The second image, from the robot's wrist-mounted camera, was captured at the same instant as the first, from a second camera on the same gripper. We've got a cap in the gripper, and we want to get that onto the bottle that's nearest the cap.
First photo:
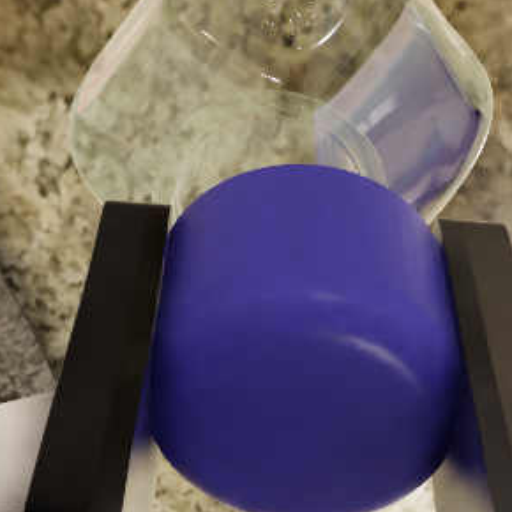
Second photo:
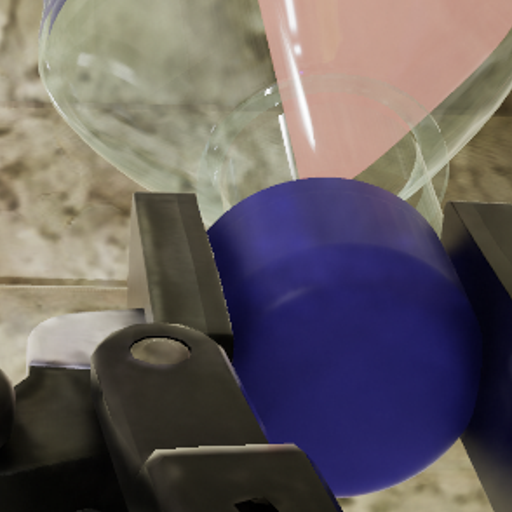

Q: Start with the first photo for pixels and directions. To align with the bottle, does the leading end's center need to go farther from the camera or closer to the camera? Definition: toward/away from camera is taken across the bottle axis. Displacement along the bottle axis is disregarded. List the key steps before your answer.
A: The first photo: leading end at (300,280), bottle at (266,253)
The second photo: leading end at (314,298), bottle at (339,253)
Let g be the gap along the axis, d the offset away from the first photo's camera, and s the offset to the right in the first photo
s ≈ 4.0 mm
In the first photo it looks 2.5 mm out along the axis: 0.45 g + 0.89 d - 0.04 s = 2.5
In the second photo it looks 4.4 mm out along the axis: 0.66 g - 0.72 d - 0.23 s = 4.4
Solving: g = 7.3 mm, d = -0.7 mm
Final answer: farther
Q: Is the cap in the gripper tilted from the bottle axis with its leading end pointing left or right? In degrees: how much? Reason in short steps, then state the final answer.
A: Leading end at (300,280)
20 mm back along its center line: (301,431)
If it were straight, that would be at (300,392)
The difference has a component of 2.1 px right
At about 11.18 px/mm, that's 2.1 / 11.18 = 0.2 mm
Its tail end leans asin(0.2 / 20) = 1° that way, so its leading end points left
Final answer: left, 1°
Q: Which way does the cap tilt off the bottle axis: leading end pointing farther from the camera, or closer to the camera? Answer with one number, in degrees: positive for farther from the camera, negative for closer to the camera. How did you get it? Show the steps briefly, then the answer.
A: If it were straight, the cap would be seen about 29° from end-on
It's seen about 41° from end-on
Its tail end leans 41 - 29 = 12° farther from the camera, so its leading end points closer to the camera
Final answer: -12
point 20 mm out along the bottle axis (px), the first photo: (258,349)
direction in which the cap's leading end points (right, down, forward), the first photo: [0.06, -0.42, 0.90]
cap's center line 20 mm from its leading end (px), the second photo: (345,393)
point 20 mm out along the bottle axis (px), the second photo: (369,371)
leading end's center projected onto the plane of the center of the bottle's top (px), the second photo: (305,257)
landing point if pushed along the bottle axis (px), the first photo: (300,250)
